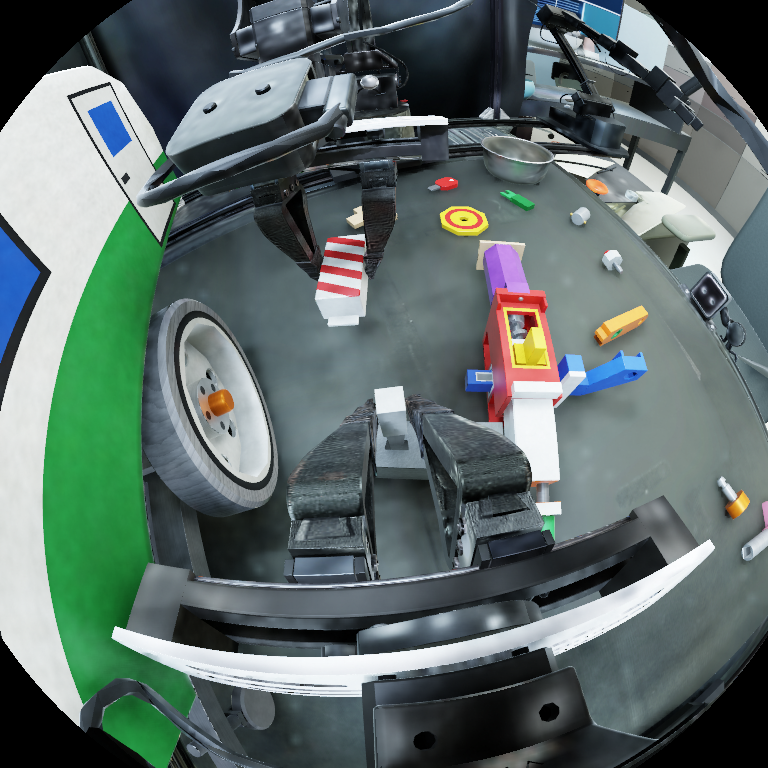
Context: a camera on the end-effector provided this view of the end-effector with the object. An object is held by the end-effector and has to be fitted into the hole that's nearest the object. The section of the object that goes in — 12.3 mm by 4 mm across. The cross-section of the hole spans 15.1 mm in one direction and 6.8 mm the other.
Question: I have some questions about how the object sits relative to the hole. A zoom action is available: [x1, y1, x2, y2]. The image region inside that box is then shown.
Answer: [340, 380, 440, 480]
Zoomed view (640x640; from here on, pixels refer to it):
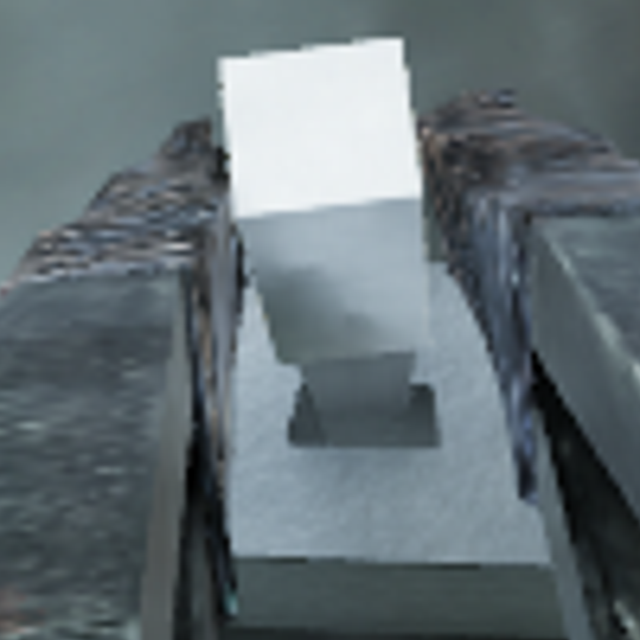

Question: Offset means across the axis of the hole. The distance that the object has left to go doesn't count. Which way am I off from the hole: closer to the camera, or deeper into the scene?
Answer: Deeper into the scene.

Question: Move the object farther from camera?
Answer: No

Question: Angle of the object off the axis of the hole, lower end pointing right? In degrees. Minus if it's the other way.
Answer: -1

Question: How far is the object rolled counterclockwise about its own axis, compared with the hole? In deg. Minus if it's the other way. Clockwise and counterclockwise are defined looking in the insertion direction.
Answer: 10

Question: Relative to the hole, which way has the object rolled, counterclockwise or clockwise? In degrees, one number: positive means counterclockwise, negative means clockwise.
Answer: 10
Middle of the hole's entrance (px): (364, 415)
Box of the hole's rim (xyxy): [287, 380, 440, 450]
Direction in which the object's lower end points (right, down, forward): [0.08, 0.45, 0.89]
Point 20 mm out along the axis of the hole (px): (349, 356)
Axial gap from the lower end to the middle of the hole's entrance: 0.1 mm
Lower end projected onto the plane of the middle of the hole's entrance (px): (363, 397)
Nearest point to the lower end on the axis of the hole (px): (364, 414)
